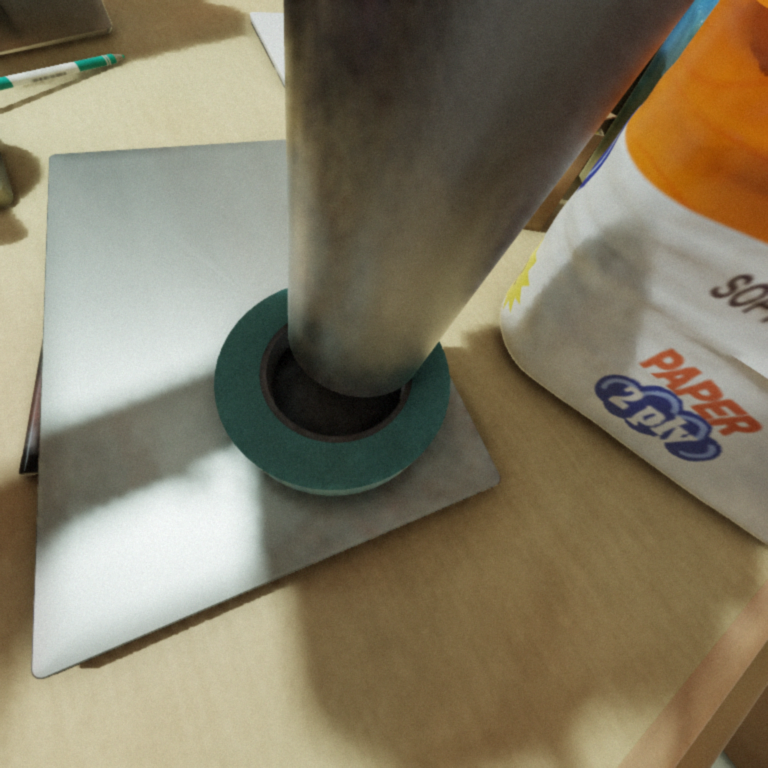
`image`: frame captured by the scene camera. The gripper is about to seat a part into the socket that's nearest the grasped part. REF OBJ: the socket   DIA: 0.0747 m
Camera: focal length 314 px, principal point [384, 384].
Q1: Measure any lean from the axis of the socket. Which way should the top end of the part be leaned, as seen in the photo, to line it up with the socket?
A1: Left
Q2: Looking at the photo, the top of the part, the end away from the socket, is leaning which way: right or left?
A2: right
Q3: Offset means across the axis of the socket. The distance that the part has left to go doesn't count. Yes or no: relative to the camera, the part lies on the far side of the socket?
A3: Yes
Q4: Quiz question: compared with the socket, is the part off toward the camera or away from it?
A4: Away from it
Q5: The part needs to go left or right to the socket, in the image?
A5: Left
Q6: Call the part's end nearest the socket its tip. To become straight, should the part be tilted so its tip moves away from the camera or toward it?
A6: It should be tilted so its tip moves away from the camera.
